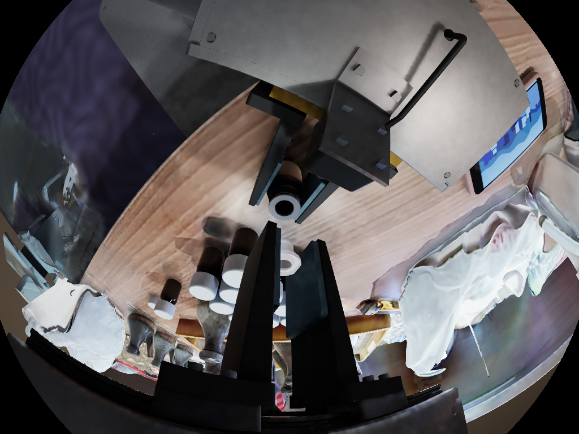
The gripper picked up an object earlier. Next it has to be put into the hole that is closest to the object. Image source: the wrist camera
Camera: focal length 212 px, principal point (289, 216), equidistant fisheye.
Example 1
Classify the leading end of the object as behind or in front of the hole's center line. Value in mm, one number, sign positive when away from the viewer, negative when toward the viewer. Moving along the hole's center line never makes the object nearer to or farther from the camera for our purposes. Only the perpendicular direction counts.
+6.0
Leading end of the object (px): (283, 246)
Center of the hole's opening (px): (284, 208)
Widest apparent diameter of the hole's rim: 18 px
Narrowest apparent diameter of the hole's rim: 15 px
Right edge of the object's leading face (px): (293, 246)
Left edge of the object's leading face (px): (273, 246)
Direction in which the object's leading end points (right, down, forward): [-0.01, -0.61, 0.79]
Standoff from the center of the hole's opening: 25.8 mm
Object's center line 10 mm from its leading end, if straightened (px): (283, 261)
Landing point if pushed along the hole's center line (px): (284, 216)
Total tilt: 0°
